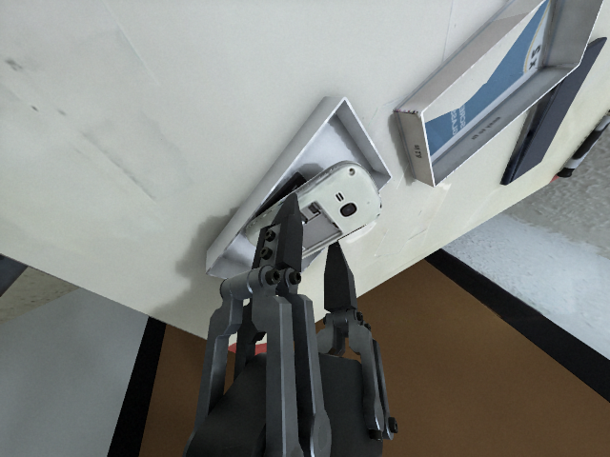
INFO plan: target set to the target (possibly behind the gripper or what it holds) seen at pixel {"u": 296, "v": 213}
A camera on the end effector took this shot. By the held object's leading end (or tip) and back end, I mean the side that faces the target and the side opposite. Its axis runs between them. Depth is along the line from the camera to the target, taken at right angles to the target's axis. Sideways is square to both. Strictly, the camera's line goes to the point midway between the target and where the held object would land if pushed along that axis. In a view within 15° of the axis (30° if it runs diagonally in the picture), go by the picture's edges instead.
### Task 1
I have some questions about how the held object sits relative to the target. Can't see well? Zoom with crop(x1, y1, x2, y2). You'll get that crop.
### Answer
crop(220, 120, 400, 300)
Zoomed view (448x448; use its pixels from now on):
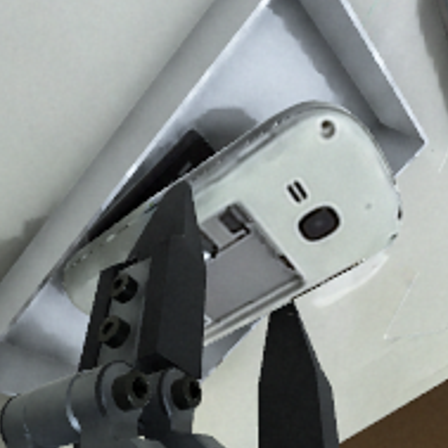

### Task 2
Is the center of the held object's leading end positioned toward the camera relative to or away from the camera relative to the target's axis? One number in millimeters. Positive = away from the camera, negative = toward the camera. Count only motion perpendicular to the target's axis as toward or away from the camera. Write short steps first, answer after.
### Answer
Leading end at (228, 237), target at (189, 233)
Gap along the axis ≈ 18.1 mm
Pushed straight on, it lands at (208, 212)
Its miss has a component of 5.8 px toward the camera
Scale that way ≈ 2.24 px/mm
Offset = 5.8 / 2.24 = 2.6 mm
=> -2.6

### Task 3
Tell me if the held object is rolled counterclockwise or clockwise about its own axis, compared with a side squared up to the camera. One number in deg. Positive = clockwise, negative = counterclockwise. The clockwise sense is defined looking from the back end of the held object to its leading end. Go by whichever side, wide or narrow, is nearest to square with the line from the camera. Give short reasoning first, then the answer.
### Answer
Across its leading end, its midline runs from (113, 309) to (371, 147)
Square to the camera, that would run from (81, 276) to (381, 196)
So it's rolled about 22° counterclockwise
=> -22

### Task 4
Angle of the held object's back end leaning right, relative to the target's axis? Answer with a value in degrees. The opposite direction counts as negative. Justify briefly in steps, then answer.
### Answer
Leading end at (228, 237)
10 mm back along its center line: (233, 257)
If it were straight, that would be at (240, 253)
The difference has a component of 8.6 px left
At about 3.19 px/mm, that's 8.6 / 3.19 = 2.7 mm
Its back end leans asin(2.7 / 10) = 16° that way, so its leading end points right
=> -16

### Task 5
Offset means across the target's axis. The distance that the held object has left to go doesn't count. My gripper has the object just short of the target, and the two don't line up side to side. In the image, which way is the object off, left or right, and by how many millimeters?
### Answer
Right, 10.0 mm
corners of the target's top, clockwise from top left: (85, 244), (202, 132), (277, 224), (179, 312)
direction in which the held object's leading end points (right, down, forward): [-0.14, -0.69, 0.71]
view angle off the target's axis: 36°
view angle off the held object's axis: 41°
